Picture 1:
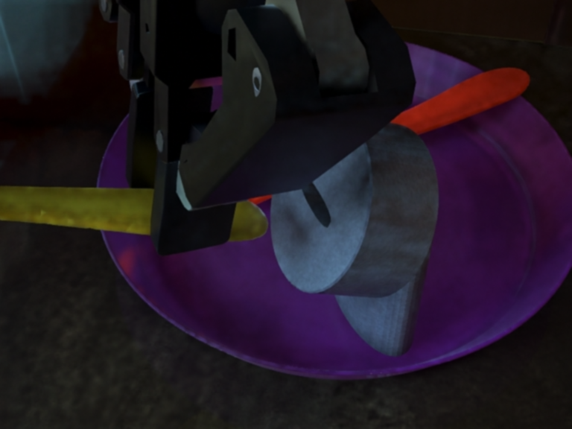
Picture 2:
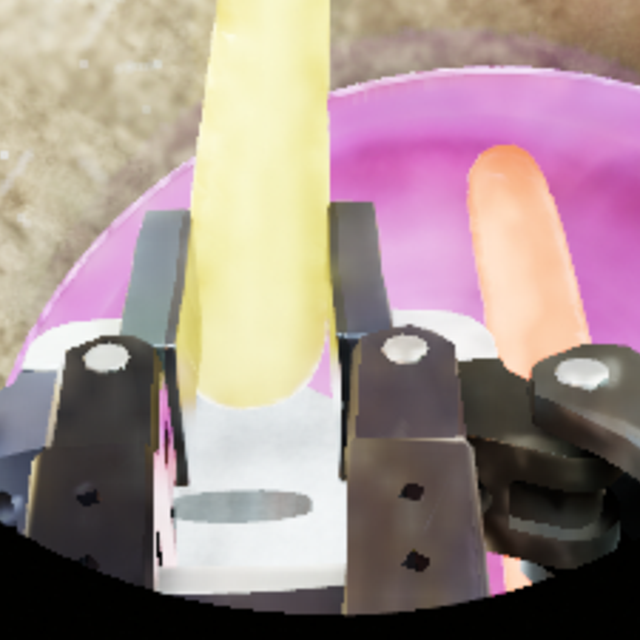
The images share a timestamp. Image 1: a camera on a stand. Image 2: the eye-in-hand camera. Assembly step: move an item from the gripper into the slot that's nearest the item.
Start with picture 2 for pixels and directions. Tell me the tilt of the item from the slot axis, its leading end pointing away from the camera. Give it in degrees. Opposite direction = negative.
-2

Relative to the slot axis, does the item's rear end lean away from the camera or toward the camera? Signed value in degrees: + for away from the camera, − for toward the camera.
2

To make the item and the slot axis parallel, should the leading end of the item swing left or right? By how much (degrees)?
left, 4 degrees

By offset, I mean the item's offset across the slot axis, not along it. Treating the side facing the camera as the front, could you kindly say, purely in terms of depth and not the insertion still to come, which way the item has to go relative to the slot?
Toward the front

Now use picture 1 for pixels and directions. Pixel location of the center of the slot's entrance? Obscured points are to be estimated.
(315, 201)

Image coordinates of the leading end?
(264, 217)

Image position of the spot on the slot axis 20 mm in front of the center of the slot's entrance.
(259, 193)

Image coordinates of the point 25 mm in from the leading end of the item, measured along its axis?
(191, 215)

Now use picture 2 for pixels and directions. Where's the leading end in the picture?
(250, 405)

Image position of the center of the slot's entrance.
(240, 506)

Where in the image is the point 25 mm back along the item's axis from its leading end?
(251, 290)

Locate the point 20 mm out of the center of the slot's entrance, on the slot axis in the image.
(249, 428)

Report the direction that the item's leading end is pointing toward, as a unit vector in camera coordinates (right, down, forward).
[0.02, 0.74, 0.67]

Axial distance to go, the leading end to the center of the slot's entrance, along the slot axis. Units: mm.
13.2 mm

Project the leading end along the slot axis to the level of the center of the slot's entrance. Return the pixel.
(244, 456)

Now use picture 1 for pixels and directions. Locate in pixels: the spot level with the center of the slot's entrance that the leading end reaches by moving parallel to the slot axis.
(300, 222)

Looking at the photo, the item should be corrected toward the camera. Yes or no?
Yes

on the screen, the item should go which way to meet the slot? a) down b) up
b
